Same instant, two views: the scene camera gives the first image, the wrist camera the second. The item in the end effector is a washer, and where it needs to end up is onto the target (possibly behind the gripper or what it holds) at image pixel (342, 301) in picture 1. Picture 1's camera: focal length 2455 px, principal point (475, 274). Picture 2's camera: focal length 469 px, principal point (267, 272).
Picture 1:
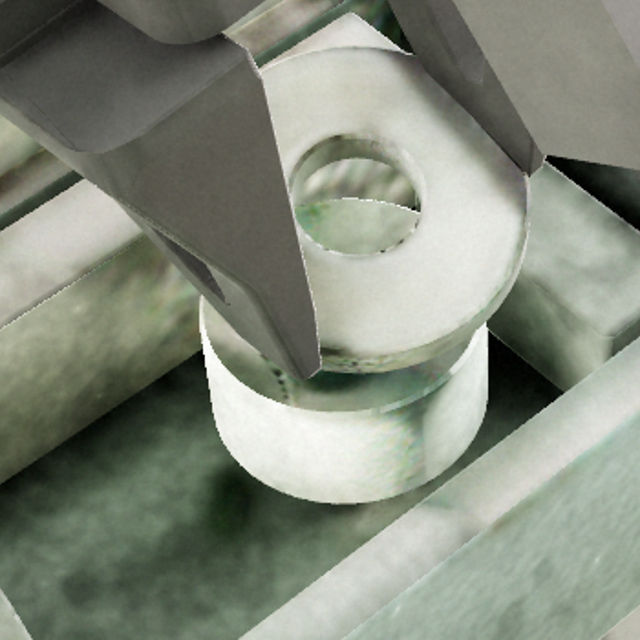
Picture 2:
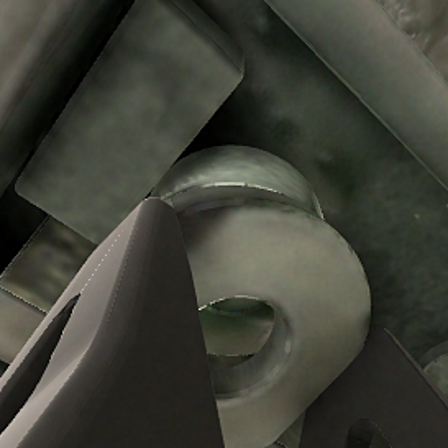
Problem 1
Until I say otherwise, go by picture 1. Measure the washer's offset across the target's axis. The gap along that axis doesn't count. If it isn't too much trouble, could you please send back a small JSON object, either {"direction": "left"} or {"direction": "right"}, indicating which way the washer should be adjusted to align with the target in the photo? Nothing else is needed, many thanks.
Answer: {"direction": "left"}
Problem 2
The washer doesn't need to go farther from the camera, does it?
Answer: No, it doesn't.
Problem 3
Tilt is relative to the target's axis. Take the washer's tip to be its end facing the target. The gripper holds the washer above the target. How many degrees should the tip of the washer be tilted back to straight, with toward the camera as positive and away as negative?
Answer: +16.3°
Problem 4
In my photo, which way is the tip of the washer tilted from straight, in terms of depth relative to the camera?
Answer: Away from the camera
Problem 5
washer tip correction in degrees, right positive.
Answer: 2.3
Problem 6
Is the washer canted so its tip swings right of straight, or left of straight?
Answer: Left
